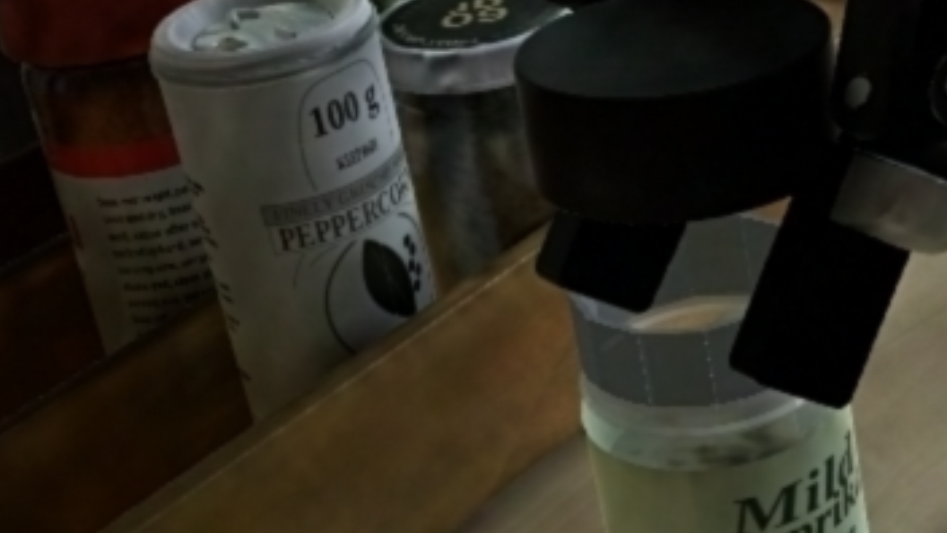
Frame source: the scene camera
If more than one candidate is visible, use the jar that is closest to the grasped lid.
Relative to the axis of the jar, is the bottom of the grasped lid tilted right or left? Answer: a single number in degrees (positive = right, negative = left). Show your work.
Bottom at [689, 158]
20 mm back along its center line: [672, 37]
If it were straight, that would be at [670, 39]
The difference has a component of 2.2 px right
At about 6.64 px/mm, that's 2.2 / 6.64 = 0.3 mm
Its upper end leans asin(0.3 / 20) = 1° that way, so its bottom points left
So: -1

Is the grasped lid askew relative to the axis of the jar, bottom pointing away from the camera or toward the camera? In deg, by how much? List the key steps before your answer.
Bottom at [689, 158]
20 mm back along its center line: [672, 37]
If it were straight, that would be at [670, 39]
The difference has a component of 1.7 px away from the camera
At about 2.48 px/mm, that's 1.7 / 2.48 = 0.7 mm
Its upper end leans asin(0.7 / 20) = 2° that way, so its bottom points toward the camera
So: toward, 2 degrees

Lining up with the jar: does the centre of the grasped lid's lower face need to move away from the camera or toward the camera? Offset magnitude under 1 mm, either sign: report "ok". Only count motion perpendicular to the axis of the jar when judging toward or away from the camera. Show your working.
Bottom at [689, 158], jar at [692, 270]
Gap along the axis ≈ 31.4 mm
Pushed straight on, it lands at [717, 333]
Its miss has a component of 65.9 px toward the camera
Scale that way ≈ 2.9 px/mm
Offset = 65.9 / 2.9 = 22.7 mm
So: away

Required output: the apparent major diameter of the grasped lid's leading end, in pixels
315 px

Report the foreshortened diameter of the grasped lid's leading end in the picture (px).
124 px

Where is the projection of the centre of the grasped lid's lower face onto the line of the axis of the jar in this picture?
[665, 103]
